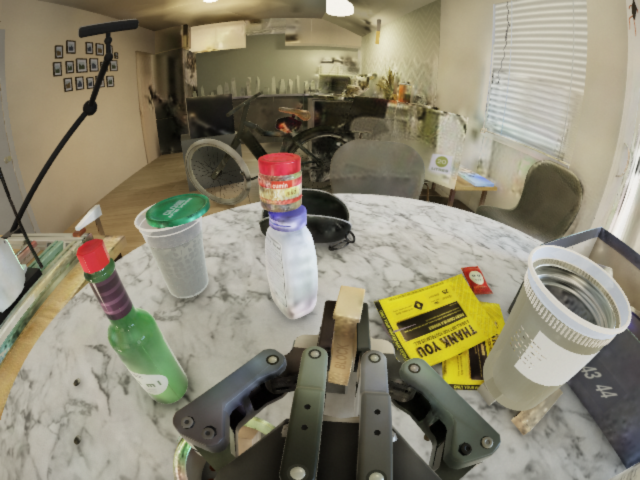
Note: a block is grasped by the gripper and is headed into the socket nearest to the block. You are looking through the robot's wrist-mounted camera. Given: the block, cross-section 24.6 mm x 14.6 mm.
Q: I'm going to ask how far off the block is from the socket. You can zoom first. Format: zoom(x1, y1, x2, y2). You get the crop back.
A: zoom(260, 270, 420, 430)
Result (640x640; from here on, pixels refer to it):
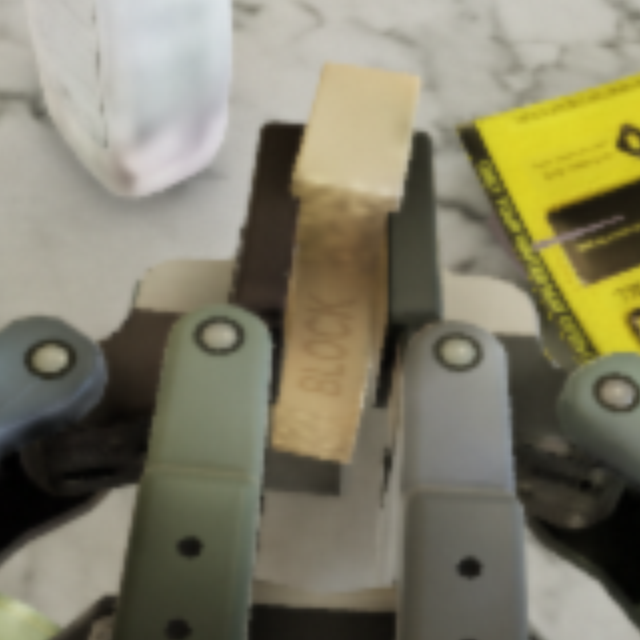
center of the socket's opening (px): x=303, y=427
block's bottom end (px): x=322, y=402
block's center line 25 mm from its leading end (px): x=333, y=329
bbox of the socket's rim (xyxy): [243, 362, 357, 496]
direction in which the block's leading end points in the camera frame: [-0.02, 0.84, 0.54]
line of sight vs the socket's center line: 30°
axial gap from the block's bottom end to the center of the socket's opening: 17.4 mm
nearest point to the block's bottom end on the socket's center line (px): x=308, y=382
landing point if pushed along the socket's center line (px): x=316, y=447

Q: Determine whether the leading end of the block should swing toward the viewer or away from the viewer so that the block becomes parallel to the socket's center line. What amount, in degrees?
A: 1° toward

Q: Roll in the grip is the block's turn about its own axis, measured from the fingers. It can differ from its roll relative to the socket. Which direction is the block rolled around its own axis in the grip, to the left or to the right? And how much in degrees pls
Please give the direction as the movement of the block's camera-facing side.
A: 8° left

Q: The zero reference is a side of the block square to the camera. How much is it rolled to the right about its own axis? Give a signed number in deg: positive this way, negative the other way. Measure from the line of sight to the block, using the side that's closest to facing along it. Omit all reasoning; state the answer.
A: -4

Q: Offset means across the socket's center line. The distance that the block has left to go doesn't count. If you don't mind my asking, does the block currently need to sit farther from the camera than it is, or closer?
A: farther

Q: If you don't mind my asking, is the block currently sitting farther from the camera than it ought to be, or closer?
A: closer
